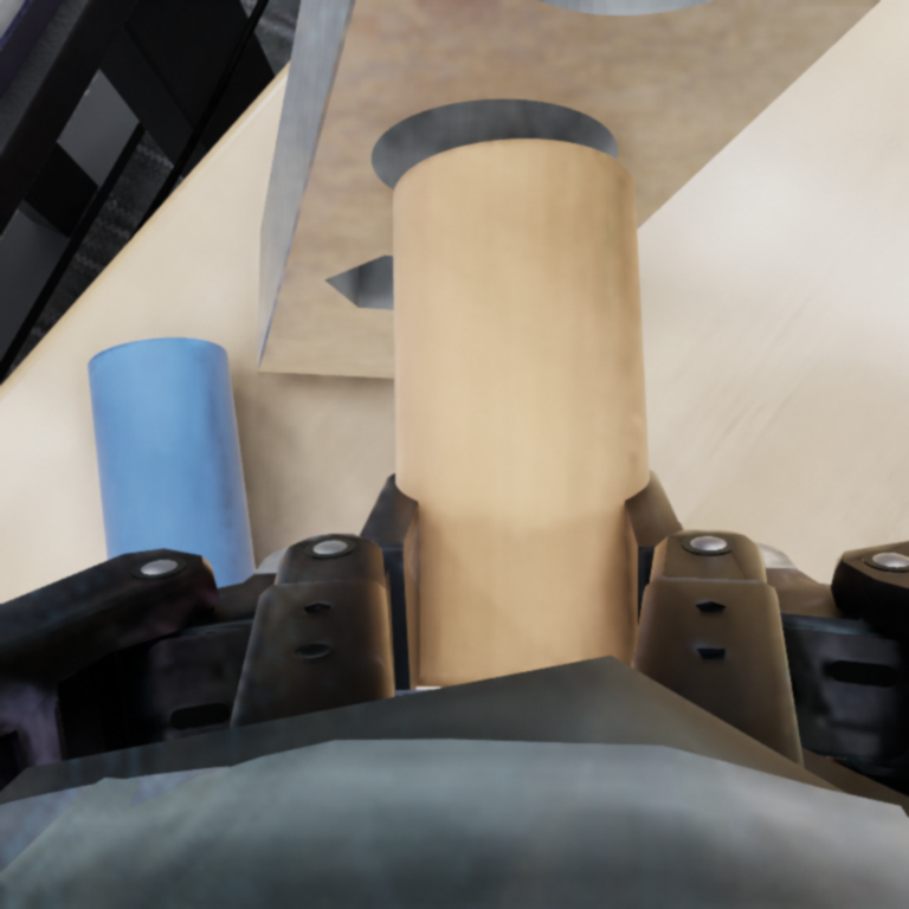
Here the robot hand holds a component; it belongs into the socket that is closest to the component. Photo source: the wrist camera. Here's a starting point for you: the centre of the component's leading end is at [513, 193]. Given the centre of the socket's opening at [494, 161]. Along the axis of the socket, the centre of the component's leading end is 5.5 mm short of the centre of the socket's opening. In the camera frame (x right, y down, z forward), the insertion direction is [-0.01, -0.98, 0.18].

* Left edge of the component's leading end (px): [391, 198]
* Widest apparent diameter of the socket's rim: 247 px
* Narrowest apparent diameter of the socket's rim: 111 px
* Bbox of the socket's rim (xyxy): [371, 98, 617, 211]
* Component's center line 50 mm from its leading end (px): [522, 508]
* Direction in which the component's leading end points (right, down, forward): [-0.02, -0.98, 0.18]
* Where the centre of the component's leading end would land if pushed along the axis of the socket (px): [512, 161]
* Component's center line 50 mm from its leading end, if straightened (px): [519, 508]
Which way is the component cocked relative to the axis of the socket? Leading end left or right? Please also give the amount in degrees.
Left, 1°
